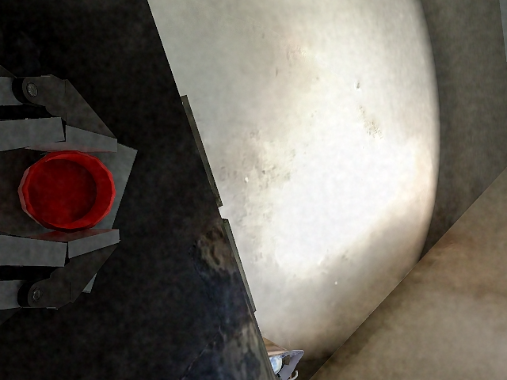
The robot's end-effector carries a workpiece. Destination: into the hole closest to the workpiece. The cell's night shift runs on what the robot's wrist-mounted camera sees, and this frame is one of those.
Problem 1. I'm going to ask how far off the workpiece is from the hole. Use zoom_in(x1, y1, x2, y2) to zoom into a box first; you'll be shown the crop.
zoom_in(0, 130, 180, 310)
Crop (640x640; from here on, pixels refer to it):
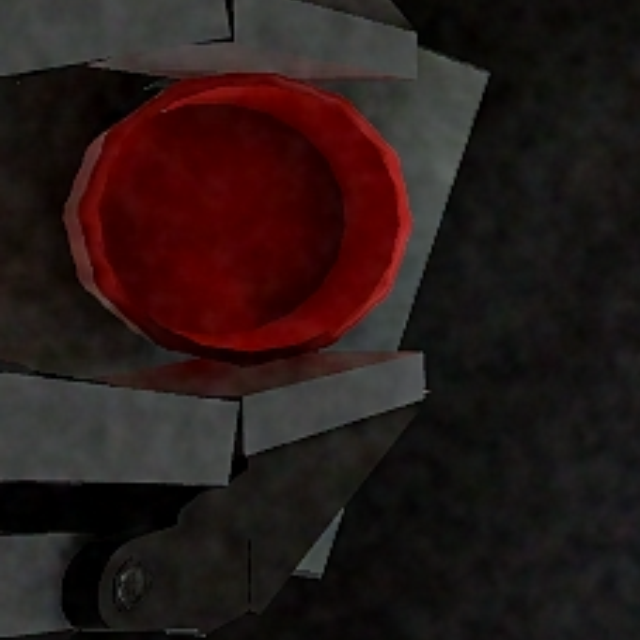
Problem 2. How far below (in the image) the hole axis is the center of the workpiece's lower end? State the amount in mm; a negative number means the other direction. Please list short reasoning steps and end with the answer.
Leading end at (219, 220), hole at (230, 201)
Gap along the axis ≈ 2.7 mm
Pushed straight in, it lands at (216, 220)
Its miss has a component of 19.1 px down in the image
Scale that way ≈ 7.09 px/mm
Offset = 19.1 / 7.09 = 2.7 mm
Final answer: +2.7
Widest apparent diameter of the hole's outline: 299 px
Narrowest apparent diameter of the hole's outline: 259 px
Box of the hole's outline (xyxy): [71, 69, 370, 332]
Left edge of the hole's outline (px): (70, 199)
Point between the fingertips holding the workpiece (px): (324, 217)
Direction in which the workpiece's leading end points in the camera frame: [-0.62, 0.01, 0.79]
